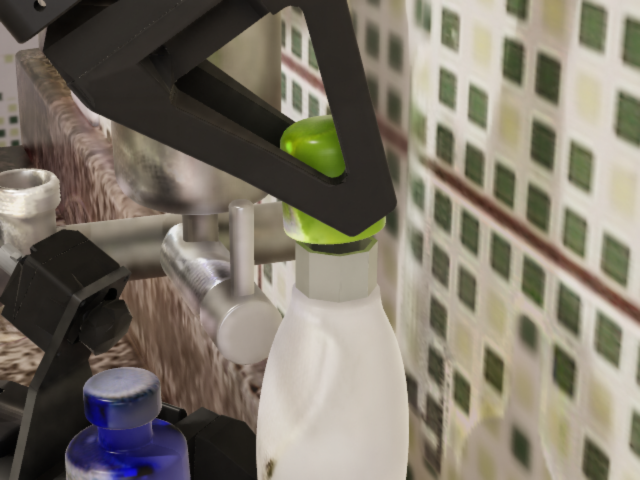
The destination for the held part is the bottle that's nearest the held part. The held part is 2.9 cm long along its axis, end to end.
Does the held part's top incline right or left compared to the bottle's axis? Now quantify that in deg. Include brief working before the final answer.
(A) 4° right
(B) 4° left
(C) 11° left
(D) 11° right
Lower end at [334, 227]
20 mm back along its center line: [330, 153]
If it were straight, that would be at [335, 153]
The difference has a component of 5.3 px left
At about 3.95 px/mm, that's 5.3 / 3.95 = 1.3 mm
Its top leans asin(1.3 / 20) = 4° that way, so its lower end points right
So: B
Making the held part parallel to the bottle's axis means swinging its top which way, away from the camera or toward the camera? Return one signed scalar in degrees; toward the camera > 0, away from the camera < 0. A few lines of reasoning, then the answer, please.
Lower end at [334, 227]
20 mm back along its center line: [330, 153]
If it were straight, that would be at [335, 153]
The difference has a component of 0.3 px away from the camera
At about 1.22 px/mm, that's 0.3 / 1.22 = 0.2 mm
Its top leans asin(0.2 / 20) = 1° that way, so its lower end points toward the camera
So: 1
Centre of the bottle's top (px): [336, 240]
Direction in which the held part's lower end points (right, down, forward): [0.06, 0.93, 0.36]
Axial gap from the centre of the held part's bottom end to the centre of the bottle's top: 3.1 mm
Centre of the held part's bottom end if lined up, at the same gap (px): [337, 229]
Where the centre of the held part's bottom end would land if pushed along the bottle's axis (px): [334, 238]
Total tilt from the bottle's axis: 4°
